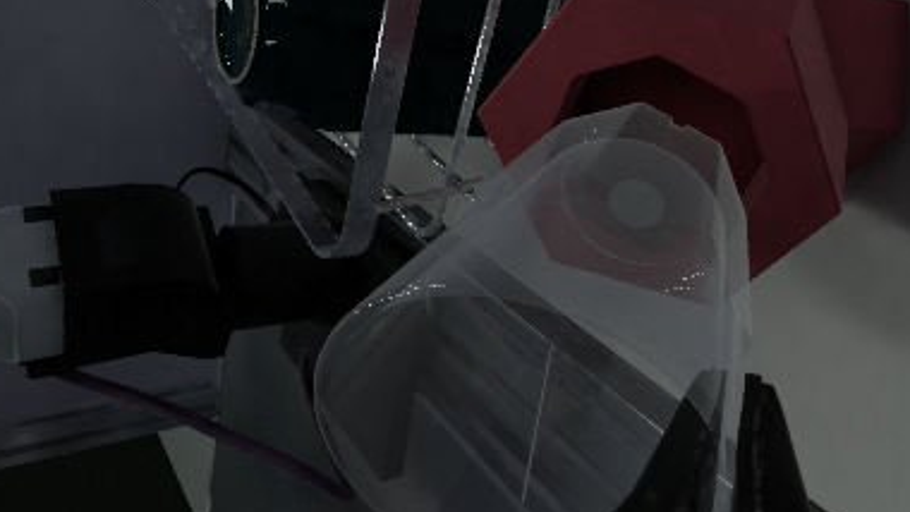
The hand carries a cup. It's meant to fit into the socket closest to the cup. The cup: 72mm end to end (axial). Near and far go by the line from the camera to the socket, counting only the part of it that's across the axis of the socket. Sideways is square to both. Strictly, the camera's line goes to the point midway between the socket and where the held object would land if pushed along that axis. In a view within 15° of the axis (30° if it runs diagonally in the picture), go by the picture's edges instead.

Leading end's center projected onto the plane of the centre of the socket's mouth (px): [656, 163]
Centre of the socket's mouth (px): [654, 162]
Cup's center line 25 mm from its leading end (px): [608, 265]
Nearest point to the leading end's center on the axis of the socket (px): [637, 195]
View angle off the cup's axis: 36°
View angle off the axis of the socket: 34°
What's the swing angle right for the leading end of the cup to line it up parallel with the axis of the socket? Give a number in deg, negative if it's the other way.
1
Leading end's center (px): [639, 197]
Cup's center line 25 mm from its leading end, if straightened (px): [605, 265]
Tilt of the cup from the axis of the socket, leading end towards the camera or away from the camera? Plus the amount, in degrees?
1° away
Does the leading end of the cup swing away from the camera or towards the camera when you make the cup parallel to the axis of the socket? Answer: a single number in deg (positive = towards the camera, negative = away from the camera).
1
